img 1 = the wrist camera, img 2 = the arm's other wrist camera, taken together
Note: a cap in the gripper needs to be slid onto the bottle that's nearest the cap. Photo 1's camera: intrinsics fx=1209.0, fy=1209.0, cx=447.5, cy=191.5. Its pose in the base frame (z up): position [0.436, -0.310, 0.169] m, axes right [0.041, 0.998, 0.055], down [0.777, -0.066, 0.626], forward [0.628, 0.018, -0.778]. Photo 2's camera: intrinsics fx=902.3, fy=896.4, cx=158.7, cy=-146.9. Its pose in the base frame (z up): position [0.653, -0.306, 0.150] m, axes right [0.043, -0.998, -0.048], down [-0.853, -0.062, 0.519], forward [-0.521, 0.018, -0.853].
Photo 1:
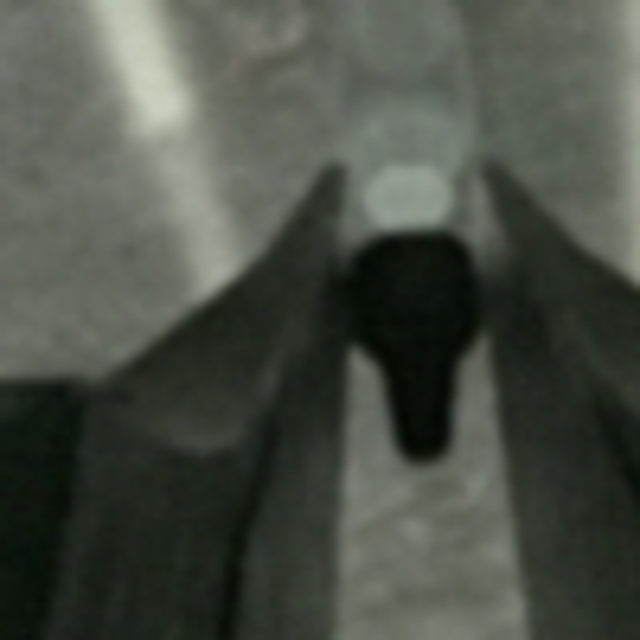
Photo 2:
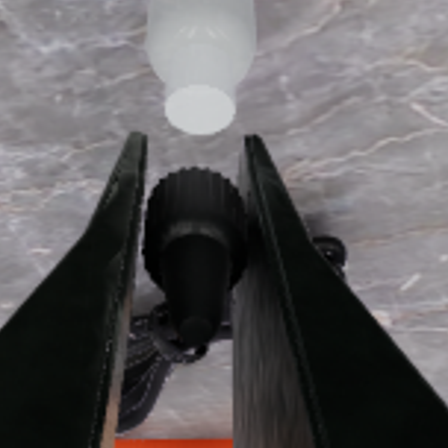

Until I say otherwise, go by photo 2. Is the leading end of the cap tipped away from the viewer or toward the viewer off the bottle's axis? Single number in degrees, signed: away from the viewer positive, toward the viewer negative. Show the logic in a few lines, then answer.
If it were straight, the cap would be seen about 53° from end-on
It's seen about 34° from end-on
Its back end leans 53 - 34 = 19° toward the viewer, so its leading end points away from the viewer
Final answer: 19
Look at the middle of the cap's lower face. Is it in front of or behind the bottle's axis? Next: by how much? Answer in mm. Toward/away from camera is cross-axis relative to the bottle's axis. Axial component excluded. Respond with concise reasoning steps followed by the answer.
Photo 2: leading end at (195, 210), bottle at (200, 110)
Photo 1: leading end at (412, 258), bottle at (408, 199)
Let g be the gap along the axis, d the offset away from photo 2's camera, and s the offset to the right in photo 2
s ≈ -0.5 mm
In photo 2 it looks 14.8 mm out along the axis: 0.73 g + 0.68 d = 14.8
In photo 1 it looks 7.1 mm out along the axis: 0.63 g - 0.77 d + 0.06 s = 7.1
Solving: g = 16.4 mm, d = 4.2 mm
Final answer: Behind, 4.2 mm
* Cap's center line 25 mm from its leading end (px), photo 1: (424, 456)
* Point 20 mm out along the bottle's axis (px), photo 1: (412, 303)
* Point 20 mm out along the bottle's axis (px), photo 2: (198, 213)
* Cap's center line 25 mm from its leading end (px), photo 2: (196, 328)
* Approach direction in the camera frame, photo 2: [0.05, -0.52, 0.85]
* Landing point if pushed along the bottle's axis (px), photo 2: (196, 127)
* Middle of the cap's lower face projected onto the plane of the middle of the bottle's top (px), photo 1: (408, 174)
